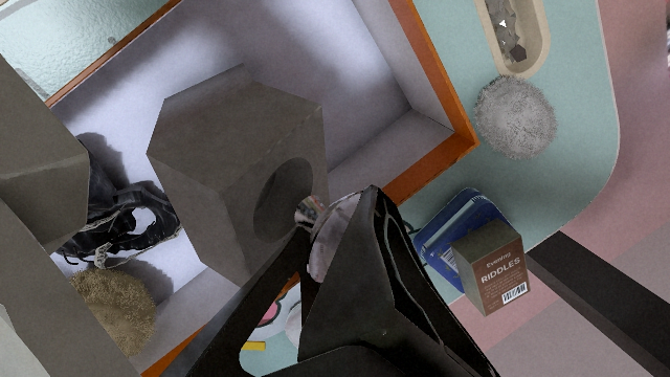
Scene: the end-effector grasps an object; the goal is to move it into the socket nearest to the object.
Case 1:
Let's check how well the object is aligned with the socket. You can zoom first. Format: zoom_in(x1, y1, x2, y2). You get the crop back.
zoom_in(220, 100, 390, 270)
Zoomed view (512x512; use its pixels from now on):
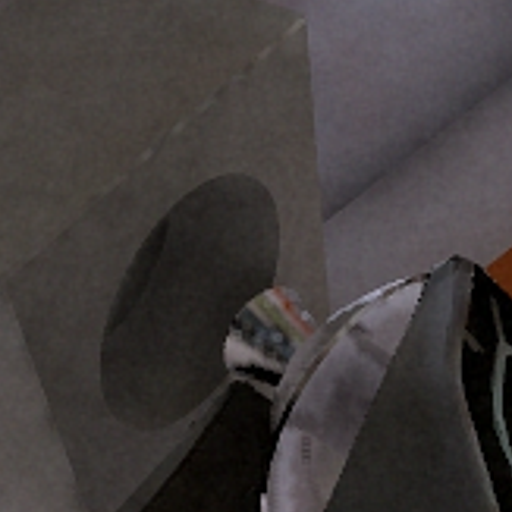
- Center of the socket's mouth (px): (197, 304)
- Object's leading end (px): (258, 329)
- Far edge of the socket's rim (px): (254, 332)
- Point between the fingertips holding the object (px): (367, 357)
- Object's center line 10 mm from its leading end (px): (313, 368)
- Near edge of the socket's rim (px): (126, 269)
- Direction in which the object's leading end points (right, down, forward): [-0.71, -0.44, 0.55]
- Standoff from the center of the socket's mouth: 9 mm
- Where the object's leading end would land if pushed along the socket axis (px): (201, 300)
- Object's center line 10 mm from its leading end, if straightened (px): (323, 361)
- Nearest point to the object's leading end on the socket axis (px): (254, 332)

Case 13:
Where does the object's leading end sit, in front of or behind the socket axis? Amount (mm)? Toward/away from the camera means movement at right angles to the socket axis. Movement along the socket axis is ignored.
1 mm behind

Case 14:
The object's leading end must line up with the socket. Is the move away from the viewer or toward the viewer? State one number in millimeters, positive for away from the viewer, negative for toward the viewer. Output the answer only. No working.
-1

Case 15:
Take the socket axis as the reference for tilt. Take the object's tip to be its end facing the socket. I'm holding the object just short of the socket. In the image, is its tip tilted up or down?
Up

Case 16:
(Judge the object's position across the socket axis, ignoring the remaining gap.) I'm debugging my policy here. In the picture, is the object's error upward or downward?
Upward

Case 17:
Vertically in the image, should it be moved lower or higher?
Lower

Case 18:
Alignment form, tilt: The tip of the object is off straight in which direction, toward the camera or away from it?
The tip is off straight by 8° away from the camera.
